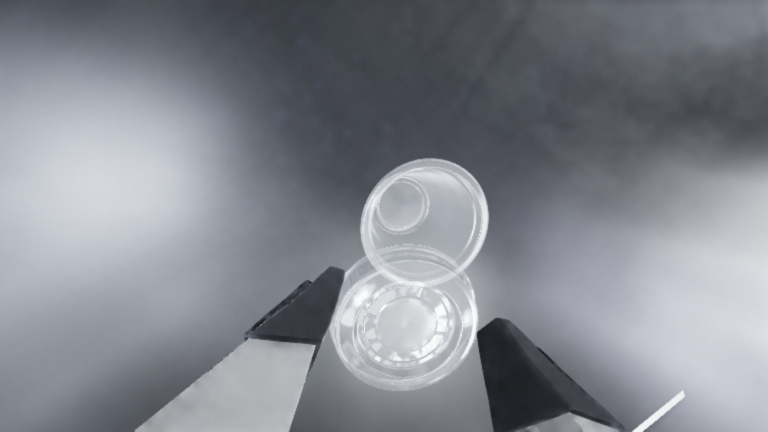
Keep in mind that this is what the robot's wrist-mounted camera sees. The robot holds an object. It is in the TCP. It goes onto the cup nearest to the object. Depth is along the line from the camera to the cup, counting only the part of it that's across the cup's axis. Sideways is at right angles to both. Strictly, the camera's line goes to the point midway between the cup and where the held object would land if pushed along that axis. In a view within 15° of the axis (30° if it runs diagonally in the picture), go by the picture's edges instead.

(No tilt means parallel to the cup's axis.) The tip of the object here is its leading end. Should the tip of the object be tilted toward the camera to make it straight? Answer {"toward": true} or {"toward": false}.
{"toward": true}

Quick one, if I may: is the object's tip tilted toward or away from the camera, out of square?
Away

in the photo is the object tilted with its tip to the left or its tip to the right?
right

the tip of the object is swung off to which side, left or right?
right

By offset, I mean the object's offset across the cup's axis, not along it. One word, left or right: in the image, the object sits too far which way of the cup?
left

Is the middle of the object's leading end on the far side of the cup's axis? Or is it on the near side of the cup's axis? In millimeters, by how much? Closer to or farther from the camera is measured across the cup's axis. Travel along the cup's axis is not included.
far side, 17.2 mm
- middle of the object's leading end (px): (403, 315)
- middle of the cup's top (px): (428, 227)
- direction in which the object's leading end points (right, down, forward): [-0.09, -0.21, 0.97]
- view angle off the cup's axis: 27 degrees
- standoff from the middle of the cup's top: 6.5 mm
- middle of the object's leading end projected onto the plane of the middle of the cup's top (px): (398, 304)
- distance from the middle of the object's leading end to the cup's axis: 28.7 mm
